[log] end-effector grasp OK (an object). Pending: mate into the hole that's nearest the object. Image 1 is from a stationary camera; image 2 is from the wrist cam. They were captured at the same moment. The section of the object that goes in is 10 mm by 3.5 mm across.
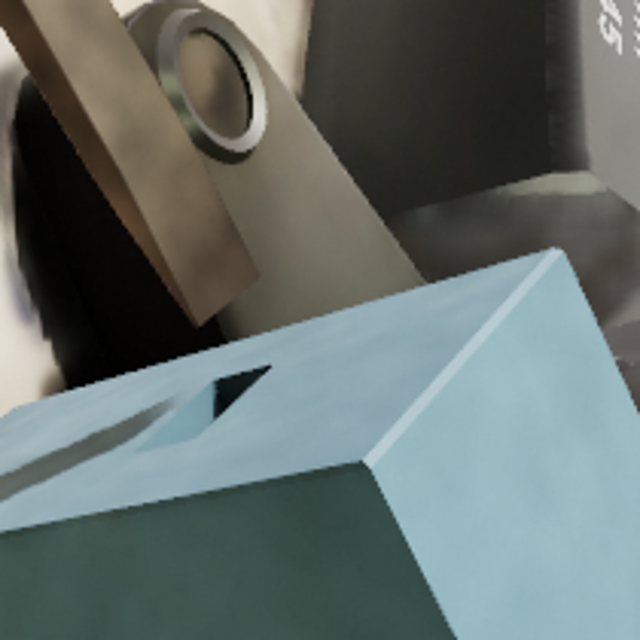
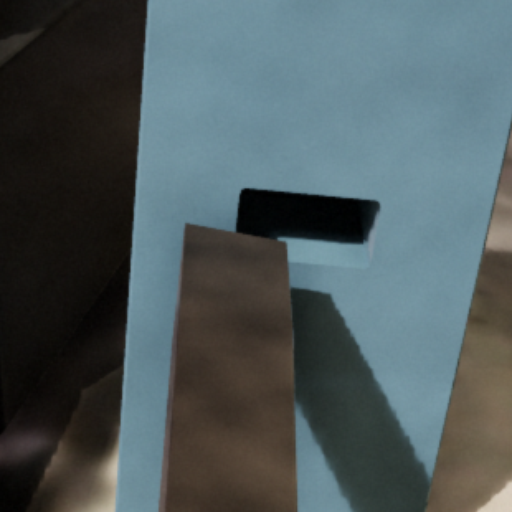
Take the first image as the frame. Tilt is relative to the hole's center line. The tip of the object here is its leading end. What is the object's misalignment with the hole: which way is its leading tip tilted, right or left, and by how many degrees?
Right, 3 degrees
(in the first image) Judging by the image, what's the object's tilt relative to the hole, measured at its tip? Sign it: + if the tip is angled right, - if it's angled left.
3°
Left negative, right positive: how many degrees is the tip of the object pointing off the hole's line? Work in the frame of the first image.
3°
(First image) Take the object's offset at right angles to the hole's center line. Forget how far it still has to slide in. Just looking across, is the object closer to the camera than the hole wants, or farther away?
farther away
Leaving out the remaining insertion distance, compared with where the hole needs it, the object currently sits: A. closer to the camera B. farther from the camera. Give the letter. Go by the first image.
B
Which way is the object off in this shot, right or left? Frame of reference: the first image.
It's off to the right.
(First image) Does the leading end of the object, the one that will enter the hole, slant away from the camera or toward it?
toward
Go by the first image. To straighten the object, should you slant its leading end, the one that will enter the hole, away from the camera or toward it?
away
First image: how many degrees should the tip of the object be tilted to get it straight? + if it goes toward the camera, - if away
-3°
